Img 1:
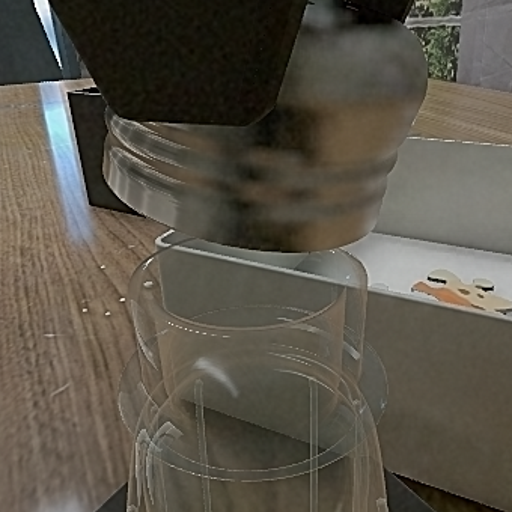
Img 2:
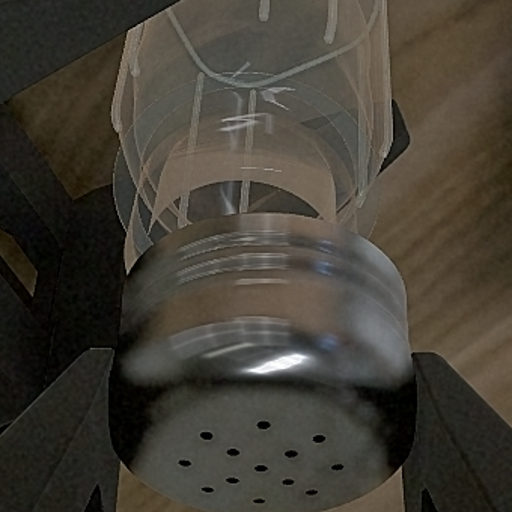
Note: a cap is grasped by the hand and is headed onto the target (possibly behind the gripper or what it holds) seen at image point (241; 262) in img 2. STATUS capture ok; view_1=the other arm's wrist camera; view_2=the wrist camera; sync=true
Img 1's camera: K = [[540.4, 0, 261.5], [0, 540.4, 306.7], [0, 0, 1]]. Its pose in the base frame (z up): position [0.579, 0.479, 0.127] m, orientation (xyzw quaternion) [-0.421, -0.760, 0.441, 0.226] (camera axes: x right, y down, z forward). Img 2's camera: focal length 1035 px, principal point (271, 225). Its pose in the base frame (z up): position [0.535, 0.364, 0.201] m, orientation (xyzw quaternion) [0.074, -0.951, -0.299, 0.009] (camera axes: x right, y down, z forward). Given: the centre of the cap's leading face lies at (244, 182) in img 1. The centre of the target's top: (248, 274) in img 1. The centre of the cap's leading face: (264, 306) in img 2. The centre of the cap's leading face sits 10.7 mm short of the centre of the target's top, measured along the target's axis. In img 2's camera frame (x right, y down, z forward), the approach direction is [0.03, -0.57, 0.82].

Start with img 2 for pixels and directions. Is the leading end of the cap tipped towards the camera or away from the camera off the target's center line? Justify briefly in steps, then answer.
Leading end at (264, 306)
20 mm back along its center line: (262, 457)
If it were straight, that would be at (258, 430)
The difference has a component of 30.7 px away from the camera
At about 6.74 px/mm, that's 30.7 / 6.74 = 4.6 mm
Its tail end leans asin(4.6 / 20) = 13° that way, so its leading end points towards the camera
Final answer: Towards
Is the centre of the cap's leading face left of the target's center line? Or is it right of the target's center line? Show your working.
Leading end at (264, 306), target at (241, 262)
Gap along the axis ≈ 10.7 mm
Pushed straight on, it lands at (267, 253)
Its miss has a component of 25.0 px right
Scale that way ≈ 7.87 px/mm
Offset = 25.0 / 7.87 = 3.2 mm
Final answer: Right
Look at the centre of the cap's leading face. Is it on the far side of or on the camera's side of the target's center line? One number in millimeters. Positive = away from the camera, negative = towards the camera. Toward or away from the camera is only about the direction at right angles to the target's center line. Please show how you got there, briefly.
Img 2: leading end at (264, 306), target at (241, 262)
Img 1: leading end at (244, 182), target at (248, 274)
Let g be the gap along the axis, d the offset away from img 2's camera, and s the offset to the right in img 2
s ≈ 3.2 mm
In img 2 it looks 4.9 mm out along the axis: 0.6 g + 0.8 d - 0.02 s = 4.9
In img 1 it looks 11.1 mm out along the axis: 0.89 g - 0.23 d + 0.39 s = 11.1
Solving: g = 10.6 mm, d = -1.8 mm
Final answer: -1.8
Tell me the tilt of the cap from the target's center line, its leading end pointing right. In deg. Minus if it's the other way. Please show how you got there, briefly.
Leading end at (264, 306)
20 mm back along its center line: (262, 457)
If it were straight, that would be at (258, 430)
The difference has a component of 6.0 px right
At about 9.63 px/mm, that's 6.0 / 9.63 = 0.6 mm
Its tail end leans asin(0.6 / 20) = 2° that way, so its leading end points left
Final answer: -2
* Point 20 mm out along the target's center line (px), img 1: (240, 108)
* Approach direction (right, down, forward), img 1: [0.03, 0.86, 0.51]
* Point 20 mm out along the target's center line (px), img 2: (232, 370)
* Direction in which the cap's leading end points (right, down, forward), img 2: [0.01, -0.74, 0.67]
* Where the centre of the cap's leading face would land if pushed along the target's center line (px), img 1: (248, 261)
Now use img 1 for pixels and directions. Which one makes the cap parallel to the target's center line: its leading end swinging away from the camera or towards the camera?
Towards
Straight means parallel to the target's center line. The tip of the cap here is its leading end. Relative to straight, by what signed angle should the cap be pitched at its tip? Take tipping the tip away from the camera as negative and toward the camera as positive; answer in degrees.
+5°
